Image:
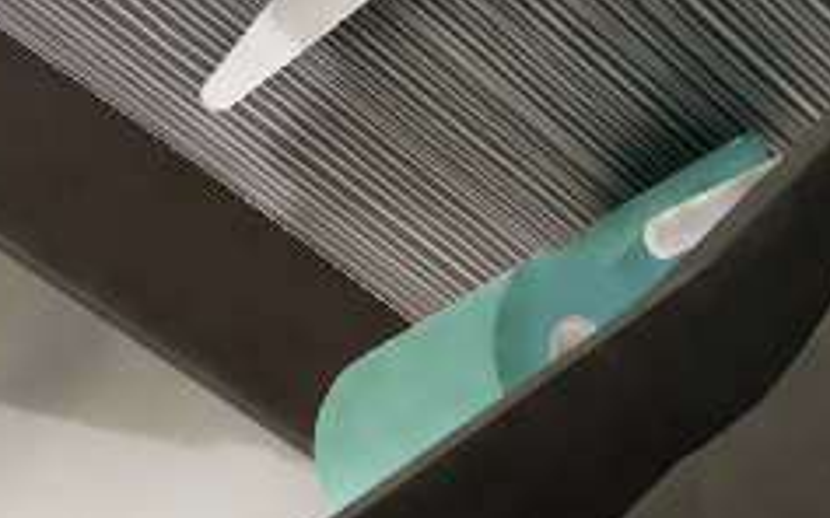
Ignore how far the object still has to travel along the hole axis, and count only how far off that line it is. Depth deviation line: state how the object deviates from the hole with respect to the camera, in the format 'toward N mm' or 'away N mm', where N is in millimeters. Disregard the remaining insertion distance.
away 6.3 mm
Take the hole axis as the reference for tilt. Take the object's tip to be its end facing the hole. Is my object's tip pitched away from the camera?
Yes.
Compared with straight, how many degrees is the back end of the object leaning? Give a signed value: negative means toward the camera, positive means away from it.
-10.7°
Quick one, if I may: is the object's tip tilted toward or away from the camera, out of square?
Away
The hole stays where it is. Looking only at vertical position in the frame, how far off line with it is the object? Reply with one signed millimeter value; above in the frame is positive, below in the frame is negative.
+6.0 mm
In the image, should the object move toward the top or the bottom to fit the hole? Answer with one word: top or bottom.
bottom
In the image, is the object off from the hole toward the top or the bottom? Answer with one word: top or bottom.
top
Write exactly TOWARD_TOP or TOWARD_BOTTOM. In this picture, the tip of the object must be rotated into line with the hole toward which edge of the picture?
TOWARD_BOTTOM
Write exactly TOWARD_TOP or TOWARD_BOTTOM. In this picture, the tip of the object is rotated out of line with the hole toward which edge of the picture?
TOWARD_TOP
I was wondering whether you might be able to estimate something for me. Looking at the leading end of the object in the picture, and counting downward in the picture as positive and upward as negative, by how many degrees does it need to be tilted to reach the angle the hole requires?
+2.6°
